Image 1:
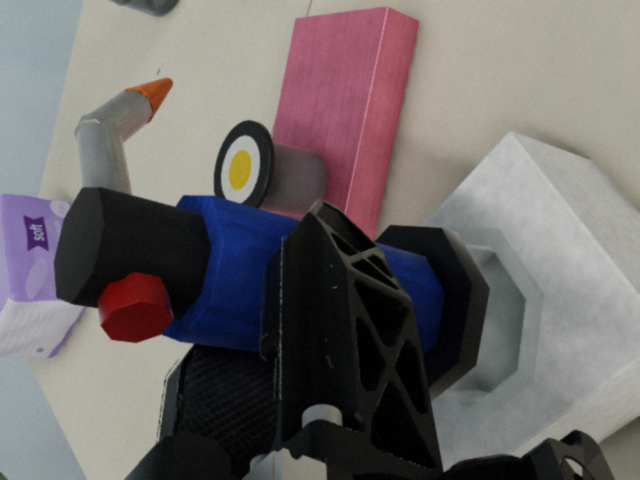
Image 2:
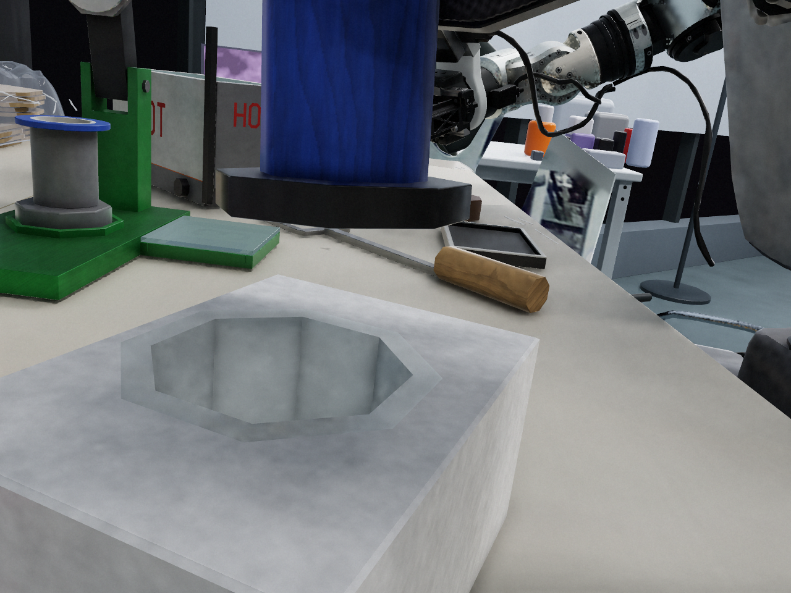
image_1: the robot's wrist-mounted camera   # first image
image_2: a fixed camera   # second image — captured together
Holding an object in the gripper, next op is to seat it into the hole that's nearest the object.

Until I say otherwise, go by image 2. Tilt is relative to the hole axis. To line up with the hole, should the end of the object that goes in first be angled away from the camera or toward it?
away
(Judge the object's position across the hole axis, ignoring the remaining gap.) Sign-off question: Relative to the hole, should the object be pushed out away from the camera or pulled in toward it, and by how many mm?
In toward the camera, 5 mm
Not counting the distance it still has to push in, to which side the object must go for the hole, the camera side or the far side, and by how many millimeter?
To the camera side, 5 mm.
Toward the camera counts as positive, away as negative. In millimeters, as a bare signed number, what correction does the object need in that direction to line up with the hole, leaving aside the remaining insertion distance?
5
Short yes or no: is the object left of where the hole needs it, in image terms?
No
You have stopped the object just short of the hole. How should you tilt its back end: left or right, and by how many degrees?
Right, 2.5°
